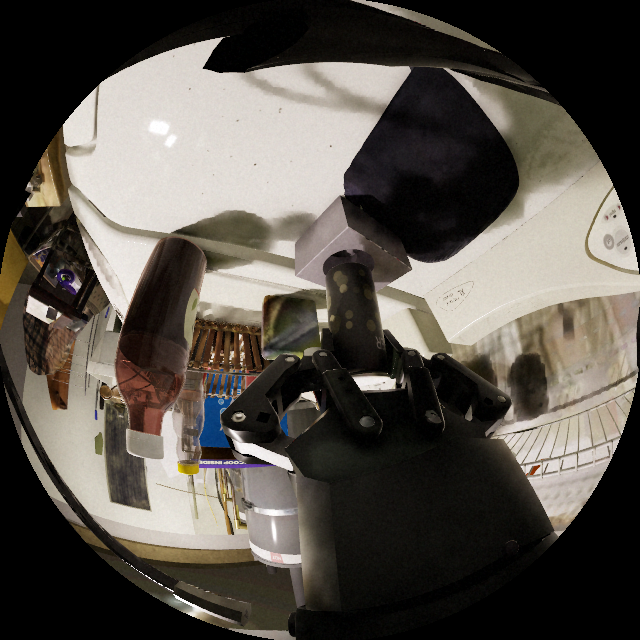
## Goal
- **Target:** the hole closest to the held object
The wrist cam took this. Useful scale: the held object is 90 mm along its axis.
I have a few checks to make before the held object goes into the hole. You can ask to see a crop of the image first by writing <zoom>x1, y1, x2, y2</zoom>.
<zoom>240, 220, 430, 410</zoom>
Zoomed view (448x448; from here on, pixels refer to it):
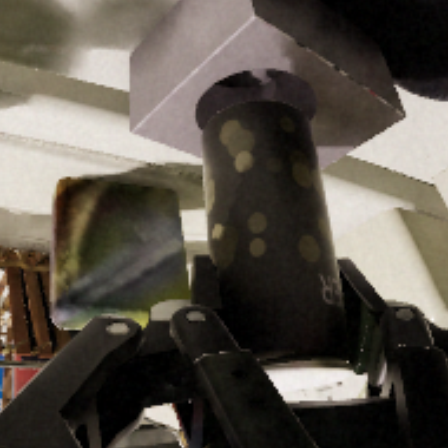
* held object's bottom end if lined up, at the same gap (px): (259, 126)

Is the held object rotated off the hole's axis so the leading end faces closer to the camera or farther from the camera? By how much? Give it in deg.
1.1° closer

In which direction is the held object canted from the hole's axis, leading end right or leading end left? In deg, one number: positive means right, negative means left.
0.8
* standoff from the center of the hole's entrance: 7.1 mm
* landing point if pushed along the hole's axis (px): (253, 116)

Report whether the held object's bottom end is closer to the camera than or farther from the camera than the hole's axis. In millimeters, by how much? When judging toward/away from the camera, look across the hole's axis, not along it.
2.6 mm farther

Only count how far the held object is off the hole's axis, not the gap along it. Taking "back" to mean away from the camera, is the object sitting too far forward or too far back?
too far back
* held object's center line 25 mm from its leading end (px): (265, 191)

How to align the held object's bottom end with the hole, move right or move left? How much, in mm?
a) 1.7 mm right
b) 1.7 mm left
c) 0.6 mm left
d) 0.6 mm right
a

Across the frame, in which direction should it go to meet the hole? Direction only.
right
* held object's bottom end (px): (255, 131)
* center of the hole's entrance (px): (256, 111)
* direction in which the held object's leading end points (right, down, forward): [-0.07, -0.91, 0.41]
